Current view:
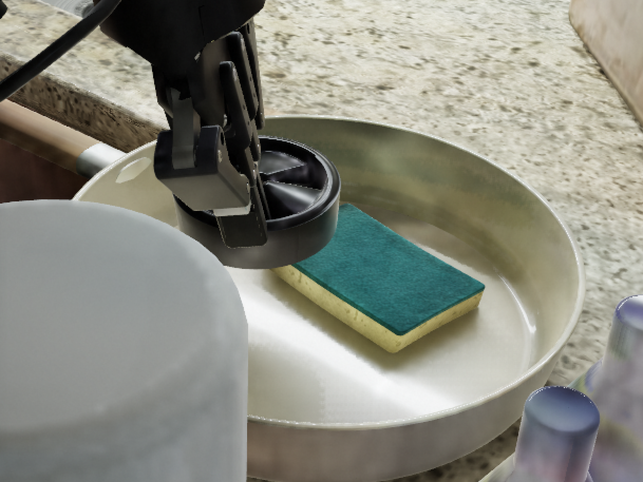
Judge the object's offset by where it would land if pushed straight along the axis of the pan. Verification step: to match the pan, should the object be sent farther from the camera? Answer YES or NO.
NO
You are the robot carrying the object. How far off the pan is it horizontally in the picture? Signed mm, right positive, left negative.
-36 mm
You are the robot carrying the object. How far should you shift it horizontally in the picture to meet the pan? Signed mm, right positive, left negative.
+36 mm
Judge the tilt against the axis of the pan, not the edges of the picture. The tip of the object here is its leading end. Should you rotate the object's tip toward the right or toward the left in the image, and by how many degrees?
Toward the left, 1.9°
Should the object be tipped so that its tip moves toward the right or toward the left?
Its tip should move toward the left.
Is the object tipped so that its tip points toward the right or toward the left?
Its tip points toward the right.
